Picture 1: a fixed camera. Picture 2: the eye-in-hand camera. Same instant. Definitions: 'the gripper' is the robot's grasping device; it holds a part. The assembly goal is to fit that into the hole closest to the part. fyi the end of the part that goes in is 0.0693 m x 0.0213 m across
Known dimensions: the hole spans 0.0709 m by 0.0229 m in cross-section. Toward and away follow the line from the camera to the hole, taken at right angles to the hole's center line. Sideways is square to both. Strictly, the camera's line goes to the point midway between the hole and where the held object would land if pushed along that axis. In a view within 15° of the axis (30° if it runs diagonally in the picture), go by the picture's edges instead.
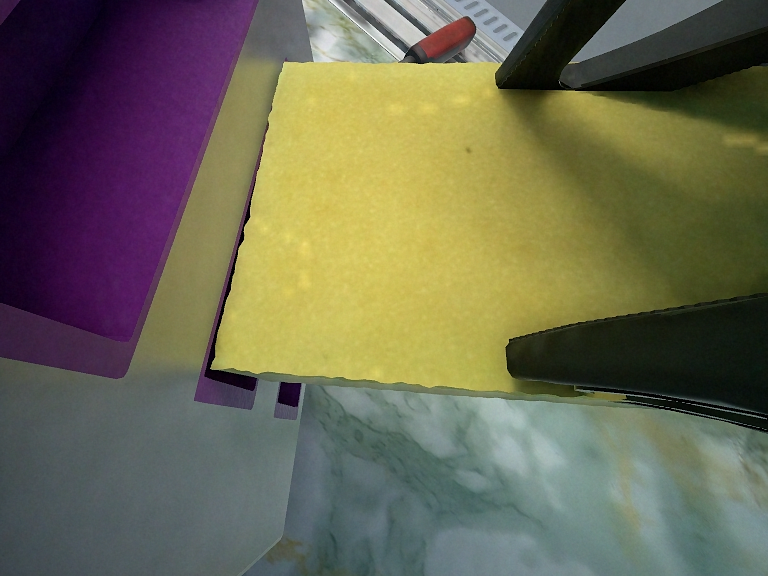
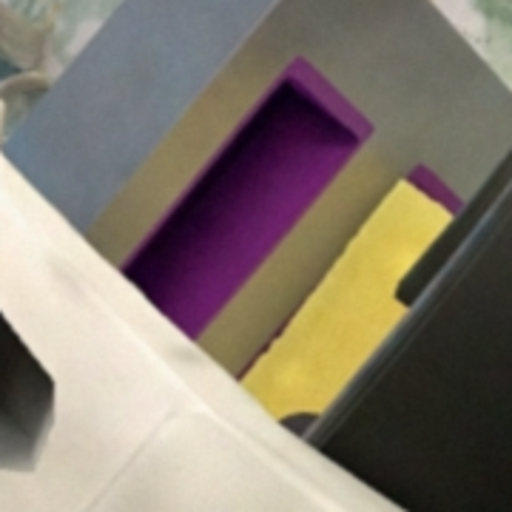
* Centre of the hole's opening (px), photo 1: [269, 223]
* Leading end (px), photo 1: [270, 216]
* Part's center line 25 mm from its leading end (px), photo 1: [384, 220]
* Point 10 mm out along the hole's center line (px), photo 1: [314, 226]
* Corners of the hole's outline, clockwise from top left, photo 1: [284, 69], [305, 144], [253, 393], [202, 375]
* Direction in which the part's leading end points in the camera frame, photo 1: [-1.00, -0.05, 0.08]
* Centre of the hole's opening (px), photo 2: [332, 328]
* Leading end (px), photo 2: [329, 325]
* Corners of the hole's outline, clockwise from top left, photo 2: [410, 177], [465, 224], [261, 457], [191, 430]
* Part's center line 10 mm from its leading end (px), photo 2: [352, 352]
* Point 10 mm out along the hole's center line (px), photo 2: [356, 355]
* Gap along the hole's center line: 0.7 mm
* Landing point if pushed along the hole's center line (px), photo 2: [328, 323]
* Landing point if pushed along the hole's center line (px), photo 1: [267, 216]
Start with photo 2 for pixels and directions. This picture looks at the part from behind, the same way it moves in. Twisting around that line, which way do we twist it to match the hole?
Clockwise.
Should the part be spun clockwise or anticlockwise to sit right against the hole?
clockwise
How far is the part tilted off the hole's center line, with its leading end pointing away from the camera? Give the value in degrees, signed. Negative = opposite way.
2.4
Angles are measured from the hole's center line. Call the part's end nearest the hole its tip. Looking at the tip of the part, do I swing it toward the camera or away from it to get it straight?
Toward
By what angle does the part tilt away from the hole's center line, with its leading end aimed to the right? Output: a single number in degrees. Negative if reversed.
1.2
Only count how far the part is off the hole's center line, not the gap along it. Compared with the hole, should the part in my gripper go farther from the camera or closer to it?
It should go farther from the camera.
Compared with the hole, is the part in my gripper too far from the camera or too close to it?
It's too close to the camera.
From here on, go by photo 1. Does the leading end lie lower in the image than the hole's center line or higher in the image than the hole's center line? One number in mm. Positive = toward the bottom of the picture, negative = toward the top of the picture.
-1.6
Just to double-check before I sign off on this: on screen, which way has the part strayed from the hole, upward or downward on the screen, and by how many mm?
Upward, 1.6 mm
